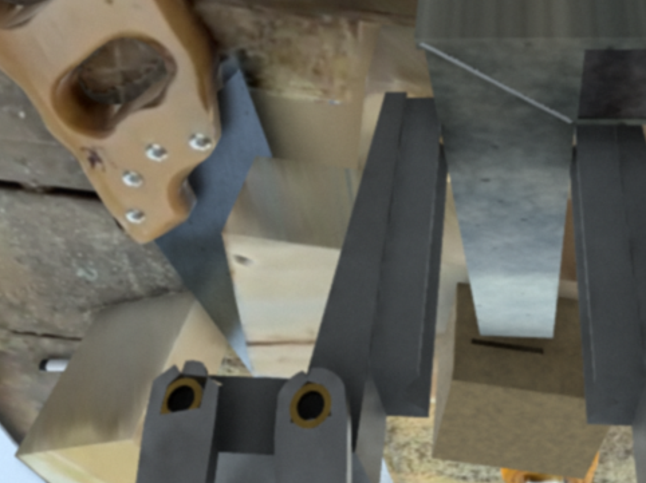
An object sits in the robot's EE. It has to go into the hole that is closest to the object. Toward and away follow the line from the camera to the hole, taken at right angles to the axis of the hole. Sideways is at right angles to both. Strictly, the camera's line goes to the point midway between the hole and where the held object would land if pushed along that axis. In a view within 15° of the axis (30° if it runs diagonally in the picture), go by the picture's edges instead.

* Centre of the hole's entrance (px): (507, 346)
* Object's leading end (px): (516, 334)
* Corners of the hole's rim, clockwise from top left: (471, 338), (543, 348), (543, 354), (471, 343)
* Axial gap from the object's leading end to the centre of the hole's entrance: 9 mm
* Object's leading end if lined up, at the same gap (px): (511, 333)
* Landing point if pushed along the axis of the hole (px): (512, 347)
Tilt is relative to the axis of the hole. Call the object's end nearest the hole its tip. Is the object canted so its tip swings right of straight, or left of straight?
Right
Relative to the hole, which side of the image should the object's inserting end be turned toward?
Left
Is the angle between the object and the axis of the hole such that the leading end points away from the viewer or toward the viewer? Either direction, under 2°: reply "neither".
Away
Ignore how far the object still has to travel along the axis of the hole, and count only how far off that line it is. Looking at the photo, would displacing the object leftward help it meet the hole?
Yes
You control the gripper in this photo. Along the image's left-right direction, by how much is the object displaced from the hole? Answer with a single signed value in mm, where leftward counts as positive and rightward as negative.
-2 mm
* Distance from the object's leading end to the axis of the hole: 2 mm
